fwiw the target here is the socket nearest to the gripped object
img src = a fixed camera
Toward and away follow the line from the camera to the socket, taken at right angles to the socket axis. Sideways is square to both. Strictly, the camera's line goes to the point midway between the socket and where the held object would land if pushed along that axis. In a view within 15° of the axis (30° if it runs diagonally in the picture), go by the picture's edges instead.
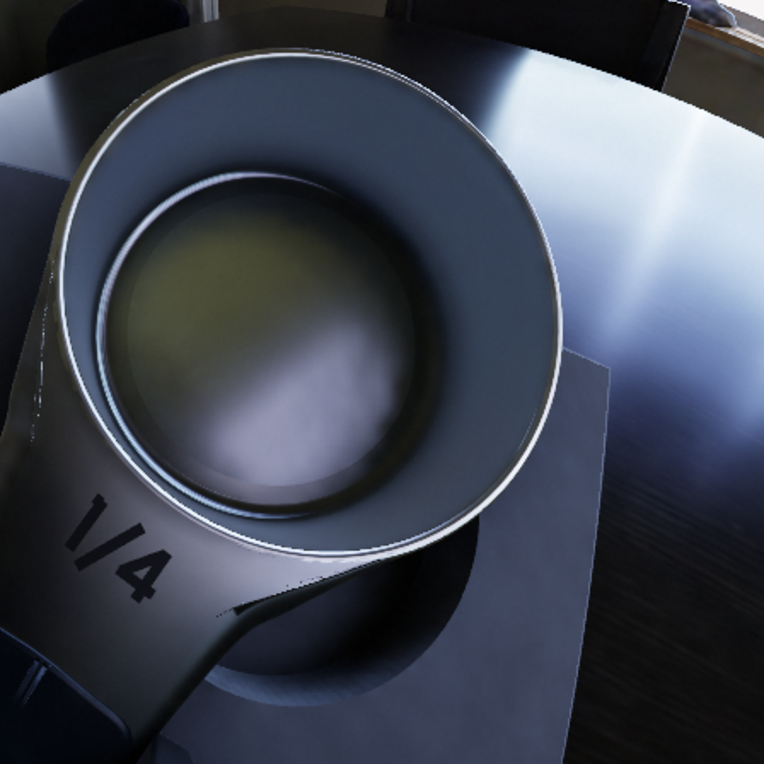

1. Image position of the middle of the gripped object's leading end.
(279, 332)

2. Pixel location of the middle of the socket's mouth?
(316, 515)

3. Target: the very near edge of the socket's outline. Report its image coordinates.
(136, 602)

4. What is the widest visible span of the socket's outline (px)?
385

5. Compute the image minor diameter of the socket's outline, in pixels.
361

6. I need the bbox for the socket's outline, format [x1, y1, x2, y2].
[117, 321, 478, 706]

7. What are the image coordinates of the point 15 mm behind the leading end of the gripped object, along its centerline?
(314, 301)

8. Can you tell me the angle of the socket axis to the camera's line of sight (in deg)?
19

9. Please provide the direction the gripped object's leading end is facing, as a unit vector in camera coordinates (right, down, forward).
[-0.52, 0.04, 0.85]

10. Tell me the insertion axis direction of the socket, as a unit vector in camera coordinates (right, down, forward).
[-0.53, 0.06, 0.85]

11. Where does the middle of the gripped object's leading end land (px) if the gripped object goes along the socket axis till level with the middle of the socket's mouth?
(275, 336)

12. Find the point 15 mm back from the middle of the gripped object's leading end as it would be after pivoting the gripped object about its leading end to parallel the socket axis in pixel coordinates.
(314, 299)

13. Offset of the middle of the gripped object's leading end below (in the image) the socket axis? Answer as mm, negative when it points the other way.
-26

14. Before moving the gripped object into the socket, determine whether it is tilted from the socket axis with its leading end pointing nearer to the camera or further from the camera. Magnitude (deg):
0°
